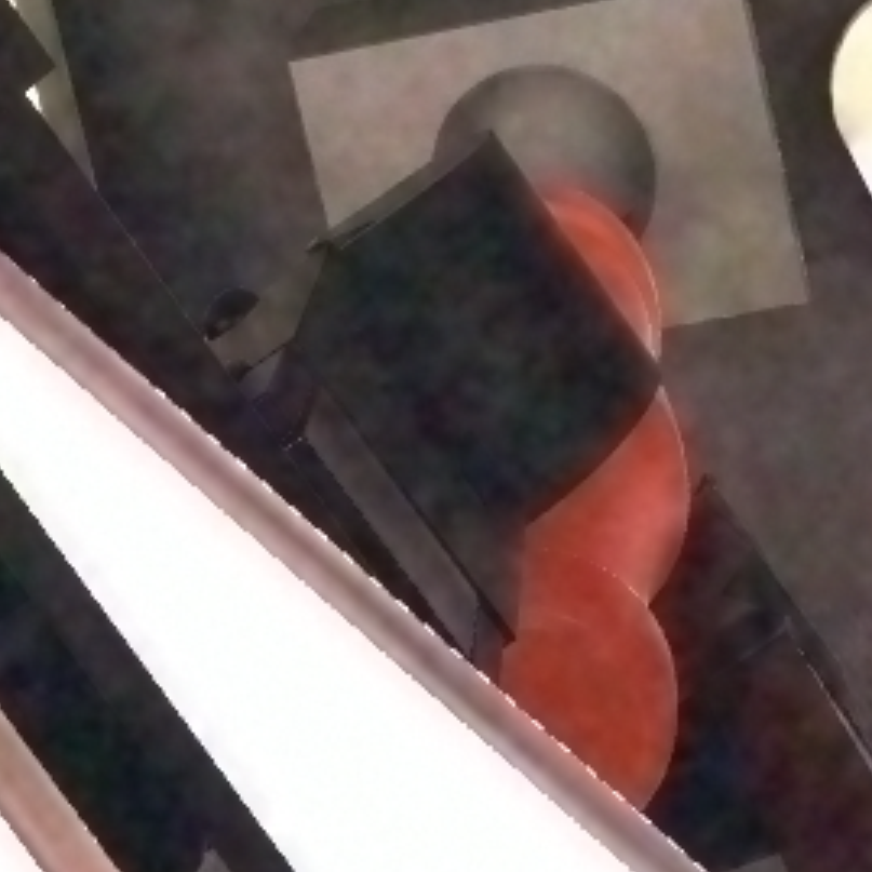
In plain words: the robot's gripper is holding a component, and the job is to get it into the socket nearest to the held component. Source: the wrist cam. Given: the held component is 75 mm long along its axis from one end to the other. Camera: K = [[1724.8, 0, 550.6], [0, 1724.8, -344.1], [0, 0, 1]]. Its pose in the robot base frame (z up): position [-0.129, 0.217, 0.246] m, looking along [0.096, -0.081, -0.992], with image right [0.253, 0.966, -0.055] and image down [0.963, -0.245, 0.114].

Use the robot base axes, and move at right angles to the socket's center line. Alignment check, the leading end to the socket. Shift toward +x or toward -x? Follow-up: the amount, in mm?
-x, 0.5 mm
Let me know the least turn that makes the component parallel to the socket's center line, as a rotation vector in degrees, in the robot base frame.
[5, 3, 0]
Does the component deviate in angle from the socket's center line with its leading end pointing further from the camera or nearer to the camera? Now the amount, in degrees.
Further, 5°
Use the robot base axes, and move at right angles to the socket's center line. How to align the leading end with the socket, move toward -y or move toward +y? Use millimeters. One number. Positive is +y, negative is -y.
-0.5
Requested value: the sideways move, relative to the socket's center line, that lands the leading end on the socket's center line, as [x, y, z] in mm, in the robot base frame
[-0.5, -0.5, 0.0]
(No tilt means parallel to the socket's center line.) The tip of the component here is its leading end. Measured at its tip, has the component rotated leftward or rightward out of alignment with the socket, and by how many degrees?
Leftward, 3°
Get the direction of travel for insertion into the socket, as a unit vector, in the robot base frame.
[0.00, 0.00, -1.00]
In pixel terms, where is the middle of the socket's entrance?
(543, 176)
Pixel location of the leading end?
(530, 304)
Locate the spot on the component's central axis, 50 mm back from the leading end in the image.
(529, 543)
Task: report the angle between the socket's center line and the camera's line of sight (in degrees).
24°
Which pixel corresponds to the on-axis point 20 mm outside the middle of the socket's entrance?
(533, 243)
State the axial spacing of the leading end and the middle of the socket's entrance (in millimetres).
35.0 mm
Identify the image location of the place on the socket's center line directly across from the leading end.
(525, 301)
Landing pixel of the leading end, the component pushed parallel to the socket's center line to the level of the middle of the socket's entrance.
(547, 179)
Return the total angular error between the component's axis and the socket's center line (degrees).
6°
